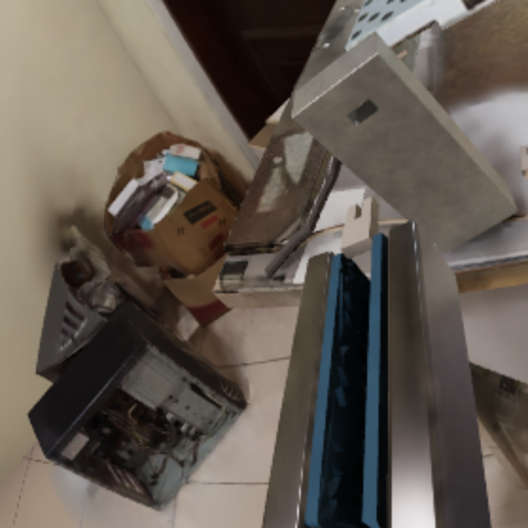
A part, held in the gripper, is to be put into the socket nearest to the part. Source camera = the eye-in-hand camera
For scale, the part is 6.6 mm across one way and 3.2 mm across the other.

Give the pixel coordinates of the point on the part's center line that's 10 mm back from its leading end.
[359, 237]

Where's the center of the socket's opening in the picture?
[362, 112]

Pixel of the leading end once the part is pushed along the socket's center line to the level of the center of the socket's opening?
[359, 130]

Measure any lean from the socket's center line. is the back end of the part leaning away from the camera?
no

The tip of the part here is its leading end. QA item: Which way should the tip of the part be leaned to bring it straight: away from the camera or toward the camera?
The tip should be leaned 7.0° toward the camera.

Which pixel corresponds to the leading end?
[363, 206]

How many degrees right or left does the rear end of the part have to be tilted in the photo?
6.2° right.

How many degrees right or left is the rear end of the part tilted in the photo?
6.2° left.

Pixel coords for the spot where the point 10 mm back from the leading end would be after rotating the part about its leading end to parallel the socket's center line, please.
[365, 242]

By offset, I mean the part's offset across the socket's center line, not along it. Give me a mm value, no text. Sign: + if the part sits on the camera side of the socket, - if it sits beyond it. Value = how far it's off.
-5.3

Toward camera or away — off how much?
5.3 mm away from the camera.

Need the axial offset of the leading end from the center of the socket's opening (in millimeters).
28.0 mm
